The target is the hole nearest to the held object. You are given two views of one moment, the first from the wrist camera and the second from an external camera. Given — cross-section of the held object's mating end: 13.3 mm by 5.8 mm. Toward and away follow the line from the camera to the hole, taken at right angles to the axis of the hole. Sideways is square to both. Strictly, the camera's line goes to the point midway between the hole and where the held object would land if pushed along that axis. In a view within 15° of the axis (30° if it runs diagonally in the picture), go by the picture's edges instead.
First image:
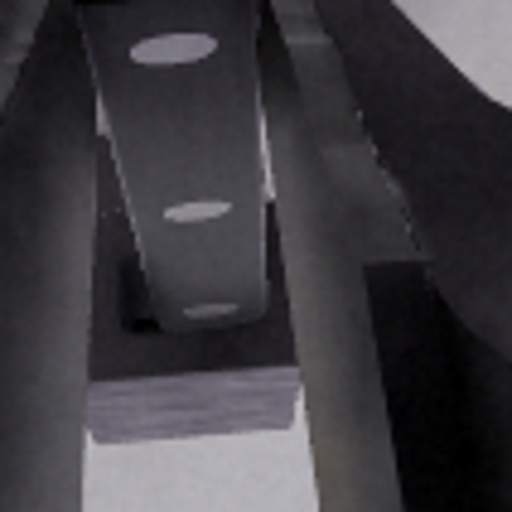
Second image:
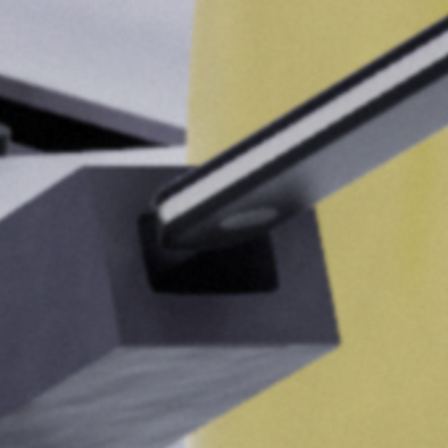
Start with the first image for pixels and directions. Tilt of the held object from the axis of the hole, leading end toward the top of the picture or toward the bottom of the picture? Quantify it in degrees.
Down, 1 deg
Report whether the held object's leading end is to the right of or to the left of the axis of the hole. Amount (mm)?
Right, 3 mm
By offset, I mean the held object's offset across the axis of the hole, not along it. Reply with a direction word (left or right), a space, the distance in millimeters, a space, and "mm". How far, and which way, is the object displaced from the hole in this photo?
right 3 mm
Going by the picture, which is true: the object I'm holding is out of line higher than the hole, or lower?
lower
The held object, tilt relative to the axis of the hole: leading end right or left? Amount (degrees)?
Right, 1 deg
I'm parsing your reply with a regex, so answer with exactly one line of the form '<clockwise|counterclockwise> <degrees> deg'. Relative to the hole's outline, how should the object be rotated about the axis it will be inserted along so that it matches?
clockwise 2 deg
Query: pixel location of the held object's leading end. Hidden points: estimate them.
(211, 307)
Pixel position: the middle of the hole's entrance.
(185, 289)
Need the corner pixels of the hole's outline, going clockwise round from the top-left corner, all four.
(114, 257), (250, 246), (257, 322), (119, 334)
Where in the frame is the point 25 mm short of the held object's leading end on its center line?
(205, 260)
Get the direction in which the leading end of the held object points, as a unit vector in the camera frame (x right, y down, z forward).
[0.01, 0.43, 0.90]
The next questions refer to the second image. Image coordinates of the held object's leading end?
(182, 229)
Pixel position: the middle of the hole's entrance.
(208, 253)
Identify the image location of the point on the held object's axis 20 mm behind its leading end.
(283, 169)
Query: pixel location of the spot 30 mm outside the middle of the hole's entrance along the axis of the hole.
(357, 160)
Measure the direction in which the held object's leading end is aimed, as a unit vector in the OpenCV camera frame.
[-0.53, 0.32, 0.79]
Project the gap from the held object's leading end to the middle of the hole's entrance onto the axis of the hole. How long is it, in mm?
0 mm
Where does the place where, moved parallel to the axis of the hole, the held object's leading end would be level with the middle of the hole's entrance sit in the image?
(180, 231)
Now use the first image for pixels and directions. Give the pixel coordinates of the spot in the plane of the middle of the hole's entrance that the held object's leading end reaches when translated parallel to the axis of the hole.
(211, 308)
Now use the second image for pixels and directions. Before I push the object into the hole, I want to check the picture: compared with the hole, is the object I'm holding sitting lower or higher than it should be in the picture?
higher
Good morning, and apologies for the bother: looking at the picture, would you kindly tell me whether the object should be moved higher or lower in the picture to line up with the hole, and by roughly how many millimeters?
Lower, by 4 mm
